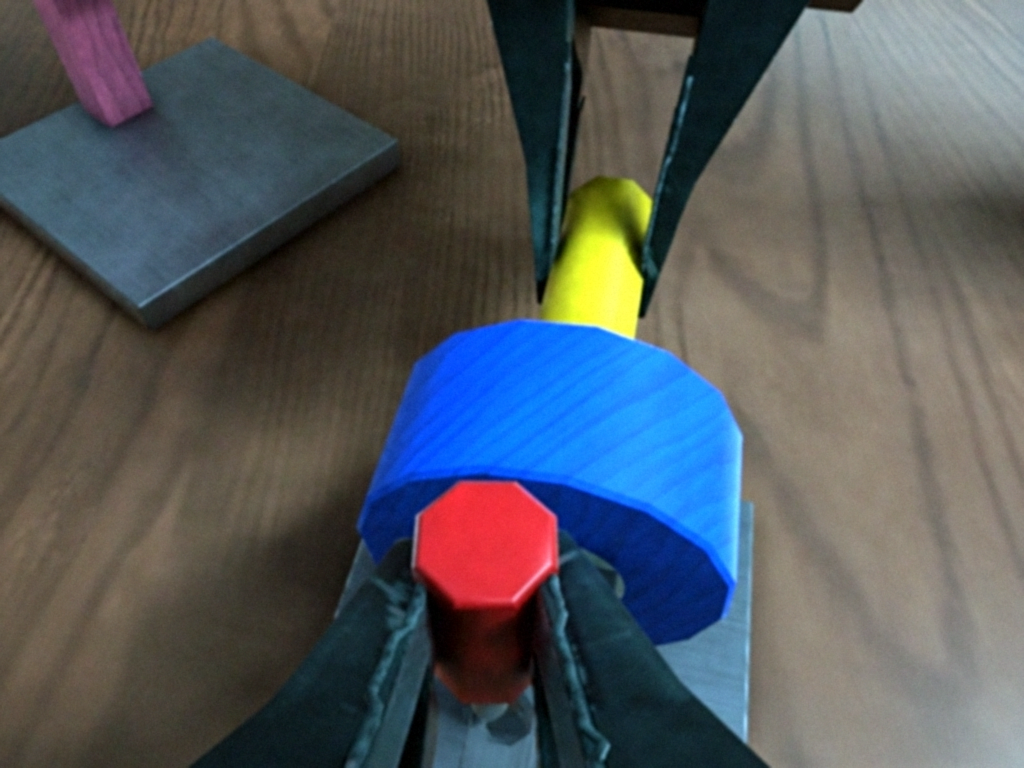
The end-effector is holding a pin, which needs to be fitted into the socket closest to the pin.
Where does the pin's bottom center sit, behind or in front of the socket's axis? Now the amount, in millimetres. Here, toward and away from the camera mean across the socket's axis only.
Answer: 0.3 mm in front
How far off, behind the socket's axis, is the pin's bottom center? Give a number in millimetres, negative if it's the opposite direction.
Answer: -0.3
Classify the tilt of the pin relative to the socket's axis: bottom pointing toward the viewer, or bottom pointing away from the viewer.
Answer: Toward
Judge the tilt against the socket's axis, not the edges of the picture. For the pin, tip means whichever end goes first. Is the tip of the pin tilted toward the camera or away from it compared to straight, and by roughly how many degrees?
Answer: Toward the camera, 2°
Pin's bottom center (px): [489, 713]
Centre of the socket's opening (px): [505, 714]
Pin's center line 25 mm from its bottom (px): [488, 653]
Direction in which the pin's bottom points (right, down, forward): [-0.01, 0.64, 0.77]
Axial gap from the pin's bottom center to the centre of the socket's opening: 2.1 mm
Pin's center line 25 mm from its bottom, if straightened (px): [486, 660]
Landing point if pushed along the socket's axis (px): [490, 717]
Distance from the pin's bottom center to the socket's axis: 2.5 mm
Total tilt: 2°
